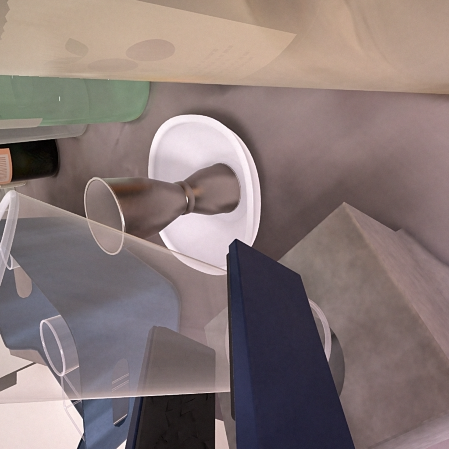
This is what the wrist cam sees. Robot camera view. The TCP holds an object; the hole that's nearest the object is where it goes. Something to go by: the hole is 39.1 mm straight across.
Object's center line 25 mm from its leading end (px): [245, 333]

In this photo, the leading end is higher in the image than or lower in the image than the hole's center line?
Higher

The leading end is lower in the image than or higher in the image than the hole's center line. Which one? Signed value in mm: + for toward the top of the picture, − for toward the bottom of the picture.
8.3
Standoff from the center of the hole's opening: 7.7 mm

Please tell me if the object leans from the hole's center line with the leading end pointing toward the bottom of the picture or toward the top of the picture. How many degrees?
1.2° up
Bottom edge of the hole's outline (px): [295, 421]
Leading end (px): [294, 341]
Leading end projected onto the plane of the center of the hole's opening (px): [307, 344]

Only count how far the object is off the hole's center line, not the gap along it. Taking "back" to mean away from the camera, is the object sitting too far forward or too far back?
too far forward

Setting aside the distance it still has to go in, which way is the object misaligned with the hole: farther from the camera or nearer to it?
Nearer
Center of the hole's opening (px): [300, 365]
